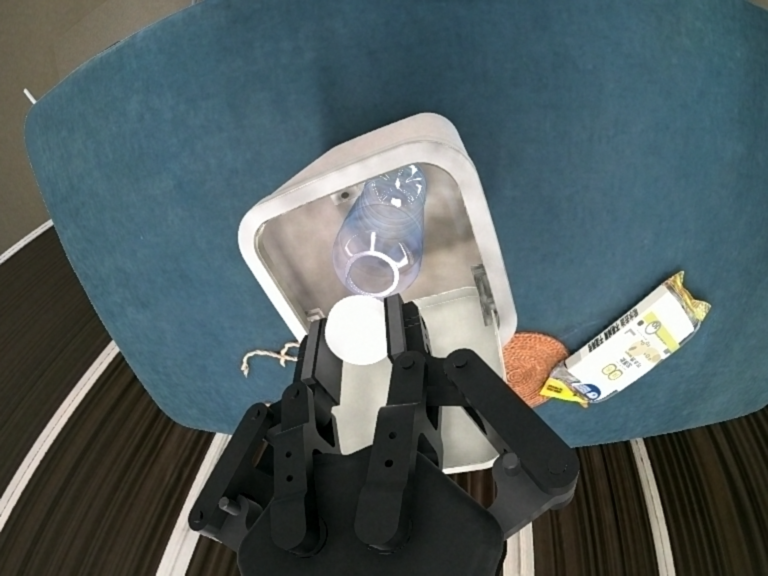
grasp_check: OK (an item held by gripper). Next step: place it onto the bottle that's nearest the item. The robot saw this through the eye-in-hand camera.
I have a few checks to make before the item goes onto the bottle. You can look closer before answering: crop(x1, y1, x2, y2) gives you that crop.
crop(240, 200, 430, 390)
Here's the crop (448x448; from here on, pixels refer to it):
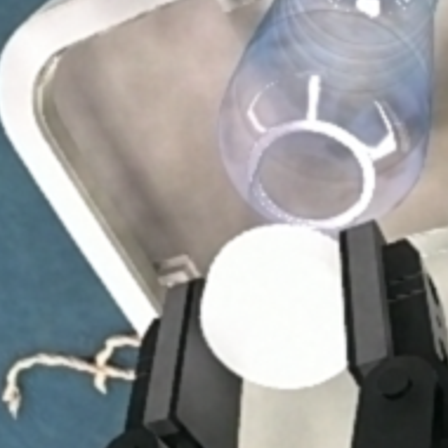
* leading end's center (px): [286, 294]
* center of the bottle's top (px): [310, 178]
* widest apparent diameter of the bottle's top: 132 px
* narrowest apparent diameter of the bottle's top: 108 px
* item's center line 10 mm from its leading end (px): [281, 323]
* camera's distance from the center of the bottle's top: 20.1 cm
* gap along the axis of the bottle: 41.0 mm
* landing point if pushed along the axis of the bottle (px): [318, 181]
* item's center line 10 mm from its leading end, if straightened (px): [277, 328]
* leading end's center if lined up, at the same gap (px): [277, 291]
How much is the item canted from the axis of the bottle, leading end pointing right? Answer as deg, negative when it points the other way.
-3
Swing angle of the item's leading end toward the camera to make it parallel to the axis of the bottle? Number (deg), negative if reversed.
9
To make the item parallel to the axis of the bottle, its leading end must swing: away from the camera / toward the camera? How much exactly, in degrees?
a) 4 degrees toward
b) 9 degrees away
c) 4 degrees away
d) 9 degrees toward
d
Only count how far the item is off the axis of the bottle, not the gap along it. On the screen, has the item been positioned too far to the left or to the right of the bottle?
It has been positioned too far to the right.
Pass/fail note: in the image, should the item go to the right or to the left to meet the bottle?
To the left
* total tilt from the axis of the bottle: 9 degrees
